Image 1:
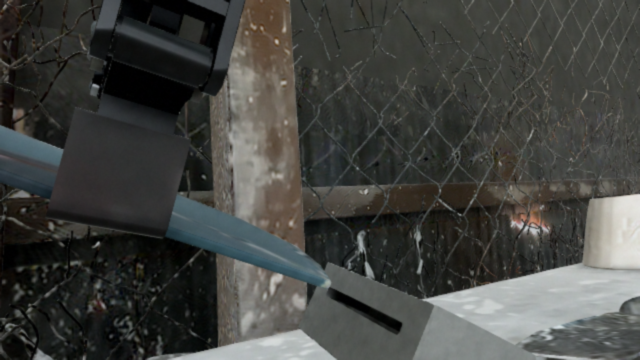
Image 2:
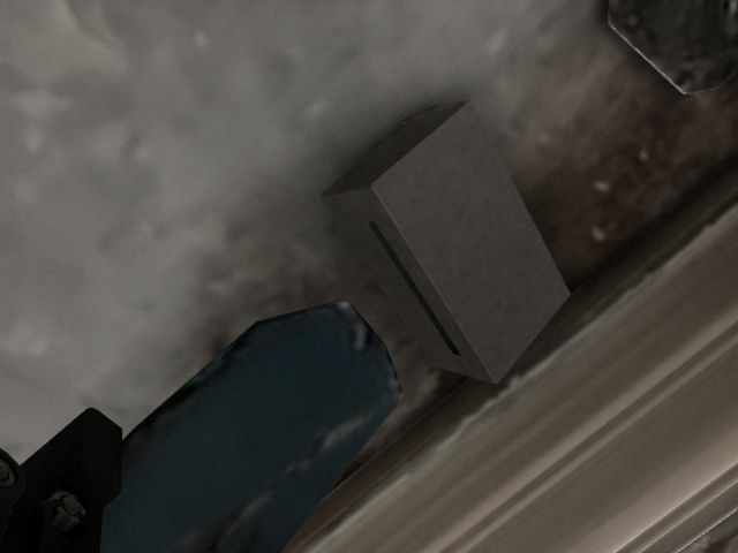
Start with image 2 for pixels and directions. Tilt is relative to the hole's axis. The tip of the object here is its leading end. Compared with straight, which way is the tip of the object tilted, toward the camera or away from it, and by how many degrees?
Toward the camera, 5.3°
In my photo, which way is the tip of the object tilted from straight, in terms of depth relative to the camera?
Toward the camera
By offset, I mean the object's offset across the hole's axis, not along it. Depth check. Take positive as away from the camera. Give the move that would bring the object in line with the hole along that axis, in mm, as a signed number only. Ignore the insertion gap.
+6.3
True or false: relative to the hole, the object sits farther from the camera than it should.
False
